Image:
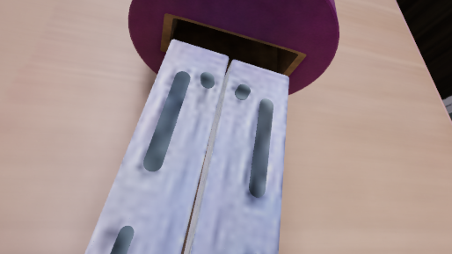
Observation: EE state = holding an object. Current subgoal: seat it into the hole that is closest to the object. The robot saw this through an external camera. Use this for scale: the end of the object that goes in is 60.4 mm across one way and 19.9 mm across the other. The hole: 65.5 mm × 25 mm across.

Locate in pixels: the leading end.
(228, 68)
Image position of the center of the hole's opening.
(232, 52)
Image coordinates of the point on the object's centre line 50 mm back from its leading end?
(207, 160)
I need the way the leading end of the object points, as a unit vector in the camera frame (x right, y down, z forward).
[0.16, -0.82, 0.54]
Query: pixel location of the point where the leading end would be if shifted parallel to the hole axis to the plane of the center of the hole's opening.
(229, 54)
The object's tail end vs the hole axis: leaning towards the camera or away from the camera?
Towards
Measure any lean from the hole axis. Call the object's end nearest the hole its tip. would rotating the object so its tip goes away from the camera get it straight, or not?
no
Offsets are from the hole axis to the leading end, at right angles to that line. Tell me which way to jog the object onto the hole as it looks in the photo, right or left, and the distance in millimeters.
Right, 1 millimeter
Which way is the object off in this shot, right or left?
It's off to the left.
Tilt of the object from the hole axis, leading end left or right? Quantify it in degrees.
Right, 5 degrees
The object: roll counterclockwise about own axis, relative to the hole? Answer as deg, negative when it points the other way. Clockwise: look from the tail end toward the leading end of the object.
1
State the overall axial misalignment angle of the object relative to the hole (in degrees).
5 degrees
